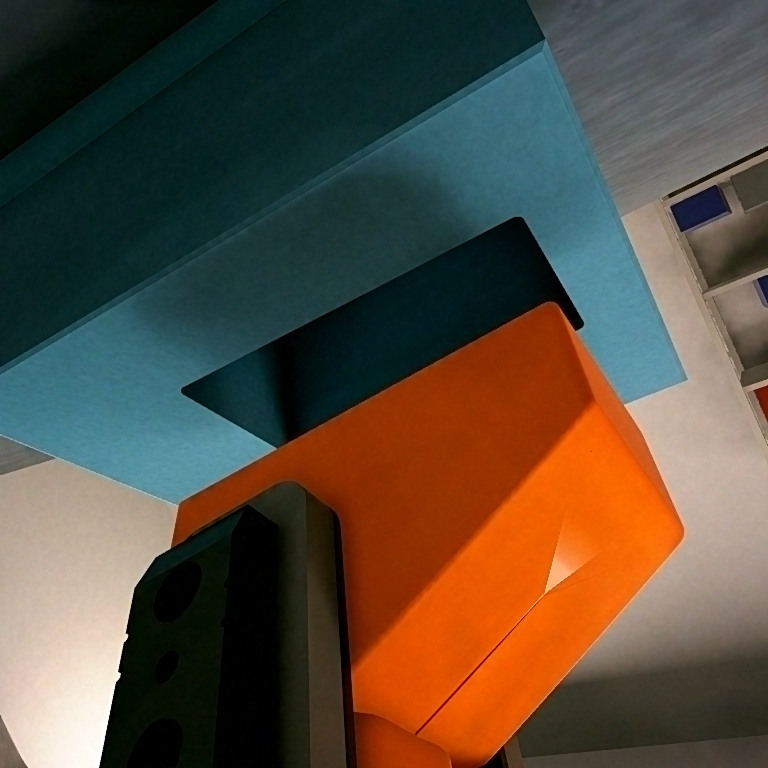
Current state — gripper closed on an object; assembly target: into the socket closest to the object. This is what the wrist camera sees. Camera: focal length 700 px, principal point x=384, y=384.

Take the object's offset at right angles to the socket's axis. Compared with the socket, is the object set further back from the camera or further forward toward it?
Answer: Further forward
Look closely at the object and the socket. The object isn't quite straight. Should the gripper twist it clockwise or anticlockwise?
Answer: clockwise
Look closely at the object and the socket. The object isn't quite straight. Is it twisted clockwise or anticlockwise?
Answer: anticlockwise
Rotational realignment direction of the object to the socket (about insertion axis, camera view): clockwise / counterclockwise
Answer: clockwise
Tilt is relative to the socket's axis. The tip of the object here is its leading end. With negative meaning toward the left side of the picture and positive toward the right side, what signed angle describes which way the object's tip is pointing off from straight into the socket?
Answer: +3.4°
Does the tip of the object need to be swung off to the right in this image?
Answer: No.
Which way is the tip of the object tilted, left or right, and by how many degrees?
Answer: Right, 3.4 degrees
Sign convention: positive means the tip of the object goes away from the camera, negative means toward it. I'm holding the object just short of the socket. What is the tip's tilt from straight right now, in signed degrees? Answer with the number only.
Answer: 13.5
